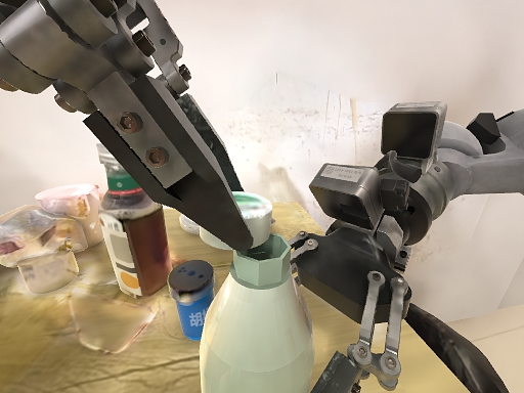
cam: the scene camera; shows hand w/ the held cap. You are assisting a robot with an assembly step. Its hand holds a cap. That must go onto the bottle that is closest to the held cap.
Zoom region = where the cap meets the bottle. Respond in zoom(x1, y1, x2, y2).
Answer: zoom(110, 120, 320, 330)
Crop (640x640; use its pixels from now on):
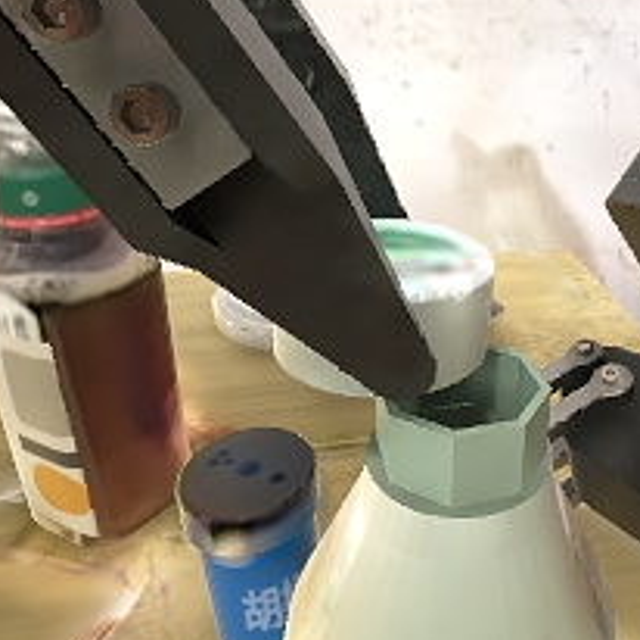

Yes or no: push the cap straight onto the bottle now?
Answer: No. Swing the cap's top 3° to the left, pivoting on its lower end. Move the cap 11.6 mm to the right and 3.9 mm nearer to the camera. Then push it straight on.

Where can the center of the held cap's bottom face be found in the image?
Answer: [382, 343]

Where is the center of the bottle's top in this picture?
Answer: [462, 381]

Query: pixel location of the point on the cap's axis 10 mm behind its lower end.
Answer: [384, 280]

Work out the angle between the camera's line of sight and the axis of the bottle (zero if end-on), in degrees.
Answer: 57°

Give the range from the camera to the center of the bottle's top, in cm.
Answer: 9.9 cm

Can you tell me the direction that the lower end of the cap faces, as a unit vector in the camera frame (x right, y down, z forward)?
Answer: [-0.07, 0.94, 0.33]

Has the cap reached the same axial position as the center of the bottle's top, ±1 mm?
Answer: no

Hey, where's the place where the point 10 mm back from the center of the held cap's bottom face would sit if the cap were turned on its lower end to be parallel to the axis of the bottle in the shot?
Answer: [380, 280]

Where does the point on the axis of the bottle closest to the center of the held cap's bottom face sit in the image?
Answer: [463, 356]

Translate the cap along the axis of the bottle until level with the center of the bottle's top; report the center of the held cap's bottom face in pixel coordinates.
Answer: [383, 367]
